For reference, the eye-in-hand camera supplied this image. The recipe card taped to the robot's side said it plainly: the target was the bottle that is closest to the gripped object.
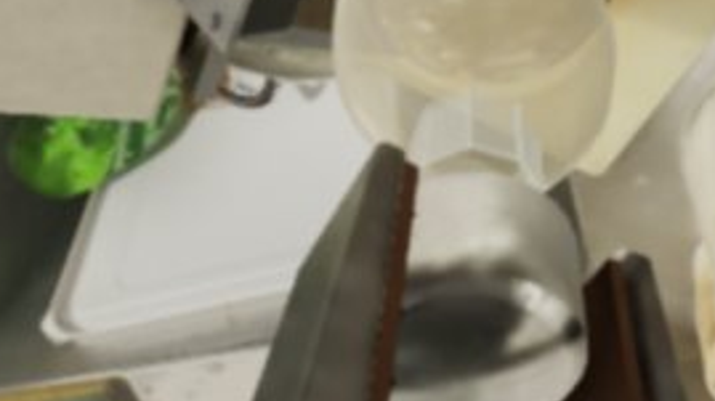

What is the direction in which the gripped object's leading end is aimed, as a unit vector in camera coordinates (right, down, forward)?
[-0.01, -0.51, 0.86]

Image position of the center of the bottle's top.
(473, 199)

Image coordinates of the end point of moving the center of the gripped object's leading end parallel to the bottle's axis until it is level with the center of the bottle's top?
(476, 157)

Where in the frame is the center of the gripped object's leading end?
(473, 252)

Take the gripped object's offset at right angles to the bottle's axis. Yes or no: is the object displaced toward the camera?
Yes

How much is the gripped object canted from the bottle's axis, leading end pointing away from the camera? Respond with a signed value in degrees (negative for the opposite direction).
-0.8

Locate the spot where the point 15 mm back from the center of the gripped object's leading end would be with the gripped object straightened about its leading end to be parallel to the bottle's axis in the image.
(469, 335)

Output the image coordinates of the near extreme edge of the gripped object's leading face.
(476, 171)
